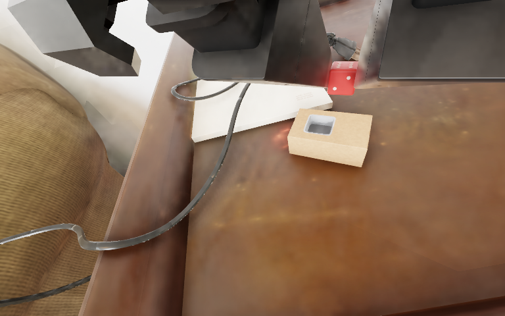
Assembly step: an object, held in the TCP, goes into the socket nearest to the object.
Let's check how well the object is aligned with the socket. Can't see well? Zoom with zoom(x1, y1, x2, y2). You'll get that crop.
zoom(270, 40, 400, 170)
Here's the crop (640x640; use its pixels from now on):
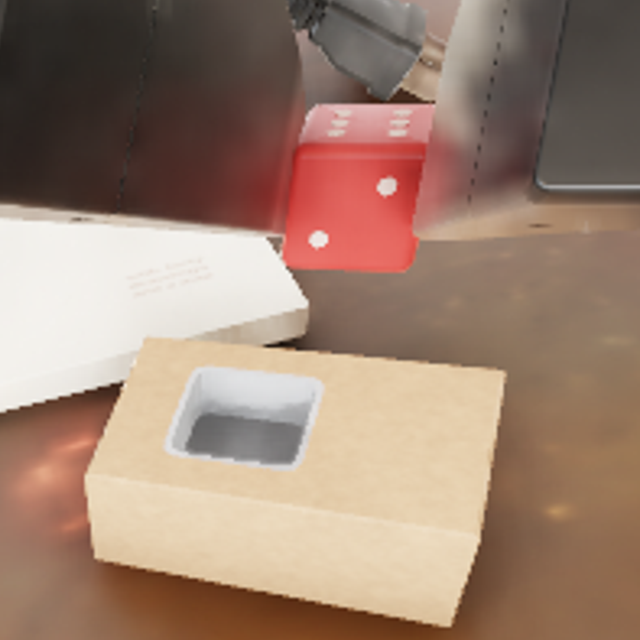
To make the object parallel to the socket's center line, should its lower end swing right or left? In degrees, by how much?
right, 2 degrees
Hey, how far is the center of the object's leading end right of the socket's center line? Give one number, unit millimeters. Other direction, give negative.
+10.8
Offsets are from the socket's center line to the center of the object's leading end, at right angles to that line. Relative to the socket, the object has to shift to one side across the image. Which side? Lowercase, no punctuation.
left
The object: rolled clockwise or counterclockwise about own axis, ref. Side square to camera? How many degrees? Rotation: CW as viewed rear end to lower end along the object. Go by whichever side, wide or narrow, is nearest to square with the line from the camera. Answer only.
clockwise, 2 degrees
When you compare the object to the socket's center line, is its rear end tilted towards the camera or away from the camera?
away
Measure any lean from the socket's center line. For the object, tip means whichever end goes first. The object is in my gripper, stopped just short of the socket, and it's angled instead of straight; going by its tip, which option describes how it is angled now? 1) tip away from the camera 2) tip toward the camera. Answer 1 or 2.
2
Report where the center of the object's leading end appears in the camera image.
[350, 247]
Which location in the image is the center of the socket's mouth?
[243, 416]
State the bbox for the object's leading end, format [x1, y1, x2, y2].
[277, 220, 420, 278]
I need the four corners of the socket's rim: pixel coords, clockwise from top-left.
[198, 369], [319, 382], [294, 468], [167, 450]
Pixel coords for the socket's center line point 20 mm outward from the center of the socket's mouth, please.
[249, 296]
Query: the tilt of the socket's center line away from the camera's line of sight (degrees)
46 degrees
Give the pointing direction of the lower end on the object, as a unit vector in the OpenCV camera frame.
[0.14, 0.74, 0.66]
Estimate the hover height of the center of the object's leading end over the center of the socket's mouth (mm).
24.8 mm
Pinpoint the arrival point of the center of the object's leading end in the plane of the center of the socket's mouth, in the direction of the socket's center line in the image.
[328, 404]
